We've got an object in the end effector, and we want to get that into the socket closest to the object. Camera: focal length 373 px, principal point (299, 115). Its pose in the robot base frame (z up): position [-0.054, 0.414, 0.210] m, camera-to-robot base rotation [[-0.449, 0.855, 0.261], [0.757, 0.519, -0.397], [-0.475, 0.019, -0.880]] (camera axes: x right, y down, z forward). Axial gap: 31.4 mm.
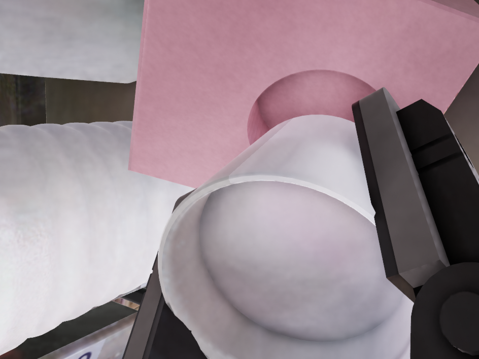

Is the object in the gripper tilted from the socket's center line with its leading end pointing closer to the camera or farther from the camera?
farther
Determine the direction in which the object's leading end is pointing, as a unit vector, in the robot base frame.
[-0.12, -0.35, -0.93]
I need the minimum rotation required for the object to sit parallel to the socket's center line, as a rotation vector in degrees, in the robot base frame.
[-16, 10, -2]
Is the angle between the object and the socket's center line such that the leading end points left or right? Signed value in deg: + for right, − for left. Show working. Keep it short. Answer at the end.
Leading end at (322, 190)
30 mm back along its center line: (290, 276)
If it were straight, that would be at (321, 312)
The difference has a component of 30.3 px left
At about 5.72 px/mm, that's 30.3 / 5.72 = 5.3 mm
Its back end leans asin(5.3 / 30) = 10° that way, so its leading end points right
Answer: +10
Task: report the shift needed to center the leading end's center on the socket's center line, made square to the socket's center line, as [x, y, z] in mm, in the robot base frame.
[6.2, 0.7, -2.9]
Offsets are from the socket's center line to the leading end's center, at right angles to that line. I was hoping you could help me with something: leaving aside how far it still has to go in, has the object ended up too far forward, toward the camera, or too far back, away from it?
forward
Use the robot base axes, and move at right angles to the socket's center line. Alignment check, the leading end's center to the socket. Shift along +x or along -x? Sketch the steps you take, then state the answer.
Move right ≈ -1.0 mm, along [-0.45, 0.79, -0.42]
Move farther from the camera ≈ 6.8 mm, along [0.85, 0.22, -0.49]
x: -1.0 × -0.45 + 6.8 × 0.85 = 6.2 mm
Answer: +x
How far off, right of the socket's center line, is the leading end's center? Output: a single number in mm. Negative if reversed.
+1.0
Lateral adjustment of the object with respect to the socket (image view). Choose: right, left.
Left
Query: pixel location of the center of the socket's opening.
(319, 135)
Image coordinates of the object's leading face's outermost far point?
(317, 257)
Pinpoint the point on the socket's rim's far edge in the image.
(318, 187)
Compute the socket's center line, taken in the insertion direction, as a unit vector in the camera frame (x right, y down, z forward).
[0.06, -0.56, 0.83]
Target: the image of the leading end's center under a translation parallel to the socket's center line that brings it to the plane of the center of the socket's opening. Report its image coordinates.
(322, 118)
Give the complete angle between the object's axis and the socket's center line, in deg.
19°
